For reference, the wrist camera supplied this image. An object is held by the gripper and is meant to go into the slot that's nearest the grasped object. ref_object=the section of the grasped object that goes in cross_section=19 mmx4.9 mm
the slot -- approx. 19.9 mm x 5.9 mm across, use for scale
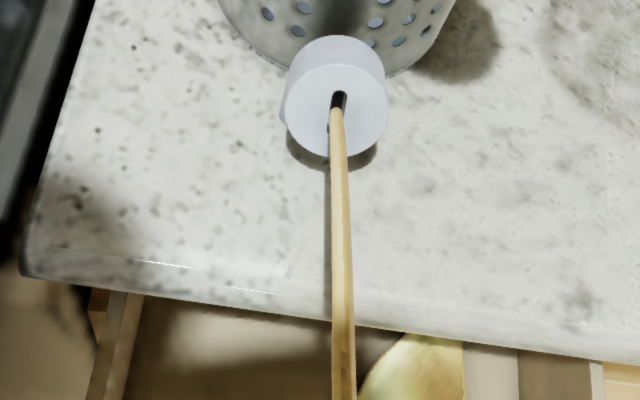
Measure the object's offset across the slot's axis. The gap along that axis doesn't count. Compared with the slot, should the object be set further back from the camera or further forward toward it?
Further forward

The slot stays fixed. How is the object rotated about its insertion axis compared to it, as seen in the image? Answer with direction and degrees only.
counterclockwise 16 degrees

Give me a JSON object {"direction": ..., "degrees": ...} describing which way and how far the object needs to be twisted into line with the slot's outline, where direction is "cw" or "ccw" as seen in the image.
{"direction": "cw", "degrees": 16}

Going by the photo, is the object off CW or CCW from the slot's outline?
It's off 16° CCW.
